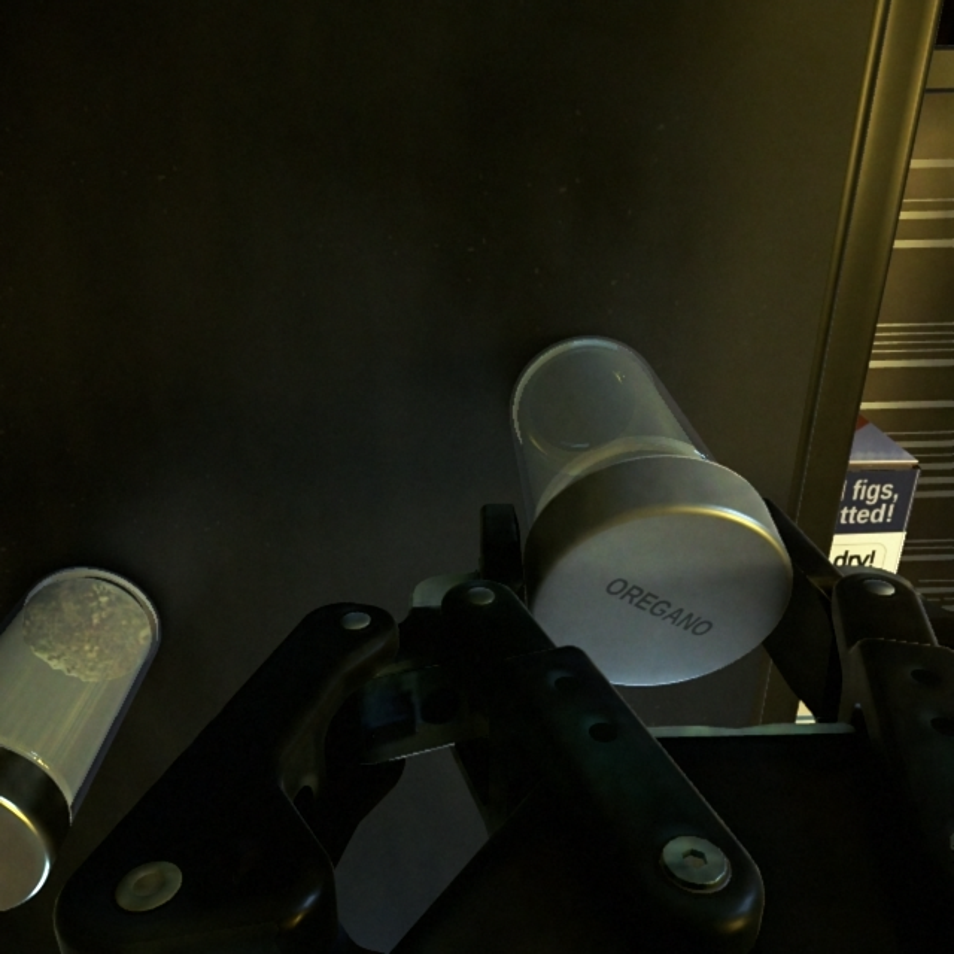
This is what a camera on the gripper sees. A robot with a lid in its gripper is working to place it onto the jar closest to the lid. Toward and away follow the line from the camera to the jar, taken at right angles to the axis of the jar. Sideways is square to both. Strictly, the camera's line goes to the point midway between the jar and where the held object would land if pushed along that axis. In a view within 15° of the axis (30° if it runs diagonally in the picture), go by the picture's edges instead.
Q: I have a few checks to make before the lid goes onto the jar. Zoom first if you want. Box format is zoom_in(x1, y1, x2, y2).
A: zoom_in(410, 200, 940, 730)
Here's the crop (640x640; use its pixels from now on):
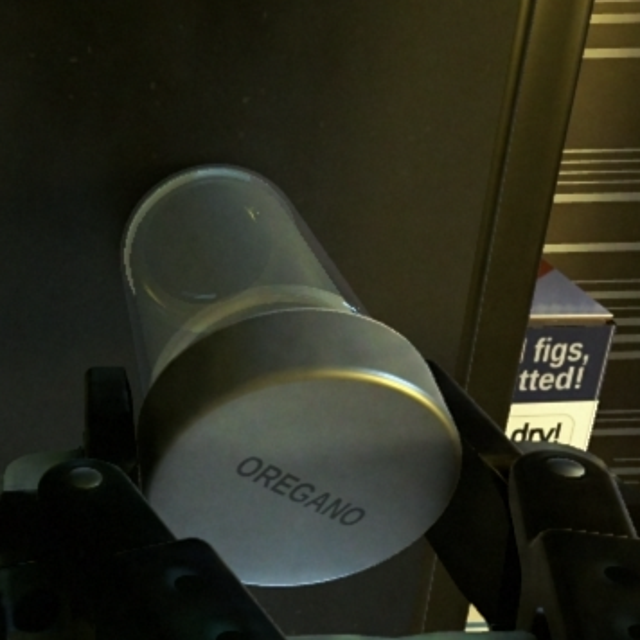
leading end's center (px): [284, 423]
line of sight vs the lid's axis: 45.6°

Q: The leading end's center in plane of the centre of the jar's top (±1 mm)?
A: no
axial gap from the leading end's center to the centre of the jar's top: 20.4 mm
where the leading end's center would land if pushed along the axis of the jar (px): [257, 360]
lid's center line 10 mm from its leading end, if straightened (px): [299, 459]

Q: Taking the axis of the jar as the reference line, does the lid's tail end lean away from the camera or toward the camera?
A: away

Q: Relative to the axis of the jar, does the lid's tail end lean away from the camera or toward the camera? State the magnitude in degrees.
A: away, 11.3°

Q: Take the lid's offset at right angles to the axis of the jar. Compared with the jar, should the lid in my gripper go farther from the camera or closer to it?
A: It should go farther from the camera.

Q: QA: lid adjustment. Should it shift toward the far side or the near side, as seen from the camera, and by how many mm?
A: Far side, 9.6 mm

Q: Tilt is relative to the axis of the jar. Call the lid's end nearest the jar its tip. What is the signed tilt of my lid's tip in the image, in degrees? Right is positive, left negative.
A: 5.8°

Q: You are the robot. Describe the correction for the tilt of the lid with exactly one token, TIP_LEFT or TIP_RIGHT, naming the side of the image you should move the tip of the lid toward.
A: TIP_LEFT
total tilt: 12.7°
